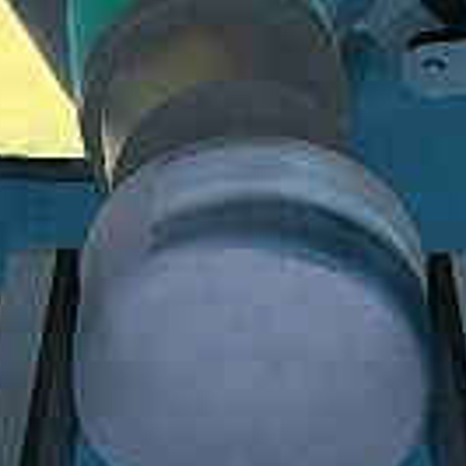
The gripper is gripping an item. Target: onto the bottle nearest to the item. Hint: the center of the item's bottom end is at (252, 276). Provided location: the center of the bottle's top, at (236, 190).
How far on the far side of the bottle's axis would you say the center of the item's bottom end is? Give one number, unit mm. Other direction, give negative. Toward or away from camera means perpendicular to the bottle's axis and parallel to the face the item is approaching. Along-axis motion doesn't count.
-0.7
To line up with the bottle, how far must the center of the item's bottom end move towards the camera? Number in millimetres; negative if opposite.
-0.7
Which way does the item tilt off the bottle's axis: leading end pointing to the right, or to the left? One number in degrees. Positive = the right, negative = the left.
8
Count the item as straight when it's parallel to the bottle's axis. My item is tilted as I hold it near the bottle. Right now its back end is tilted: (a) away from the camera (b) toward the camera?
a
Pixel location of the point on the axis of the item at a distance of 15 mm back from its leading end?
(252, 361)
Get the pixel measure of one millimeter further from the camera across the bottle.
6.9
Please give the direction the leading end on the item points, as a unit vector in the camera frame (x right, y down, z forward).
[0.03, -0.49, 0.87]
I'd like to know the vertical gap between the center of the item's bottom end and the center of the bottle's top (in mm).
20.5
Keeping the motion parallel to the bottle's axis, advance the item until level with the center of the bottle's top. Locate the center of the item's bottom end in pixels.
(232, 187)
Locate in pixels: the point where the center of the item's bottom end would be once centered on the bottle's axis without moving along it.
(256, 280)
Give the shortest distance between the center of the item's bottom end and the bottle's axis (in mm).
0.7
